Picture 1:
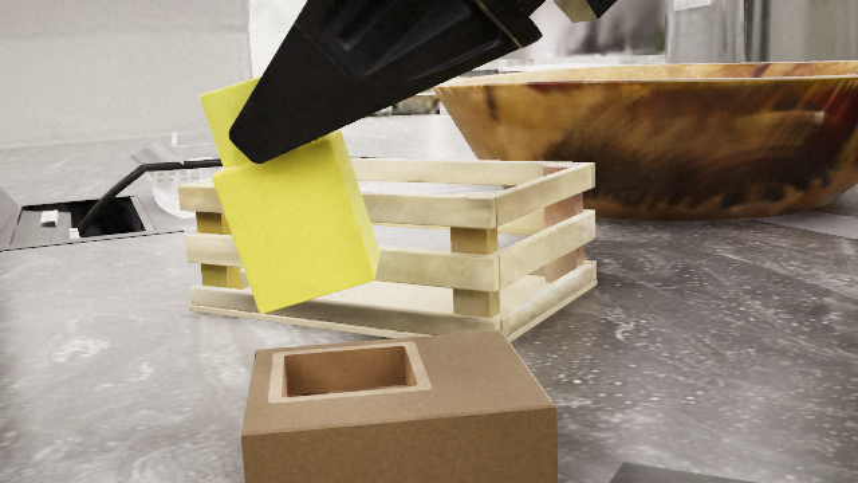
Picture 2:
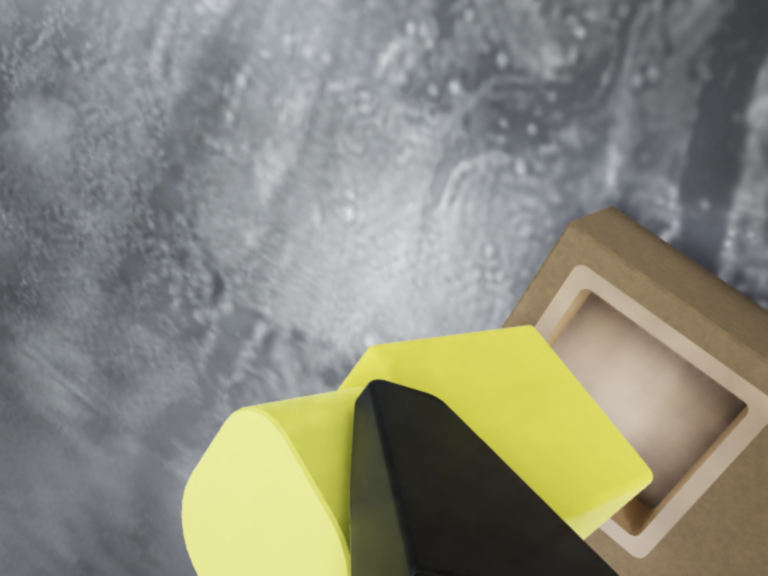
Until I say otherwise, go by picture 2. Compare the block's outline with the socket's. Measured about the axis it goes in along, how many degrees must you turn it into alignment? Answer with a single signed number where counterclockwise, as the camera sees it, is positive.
+7 degrees
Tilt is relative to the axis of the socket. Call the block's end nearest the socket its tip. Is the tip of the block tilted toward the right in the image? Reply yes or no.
yes
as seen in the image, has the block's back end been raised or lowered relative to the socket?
it's been raised.
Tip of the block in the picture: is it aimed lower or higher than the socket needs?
lower
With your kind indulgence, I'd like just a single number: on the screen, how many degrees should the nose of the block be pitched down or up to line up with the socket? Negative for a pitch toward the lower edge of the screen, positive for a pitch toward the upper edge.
+8°
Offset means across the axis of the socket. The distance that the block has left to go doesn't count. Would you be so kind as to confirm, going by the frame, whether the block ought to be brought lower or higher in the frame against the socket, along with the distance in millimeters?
Lower, 1 mm
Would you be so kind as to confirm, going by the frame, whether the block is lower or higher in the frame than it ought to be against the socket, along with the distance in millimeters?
Higher, 1 mm
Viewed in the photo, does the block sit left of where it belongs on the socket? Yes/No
Yes
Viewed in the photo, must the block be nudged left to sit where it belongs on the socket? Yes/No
No
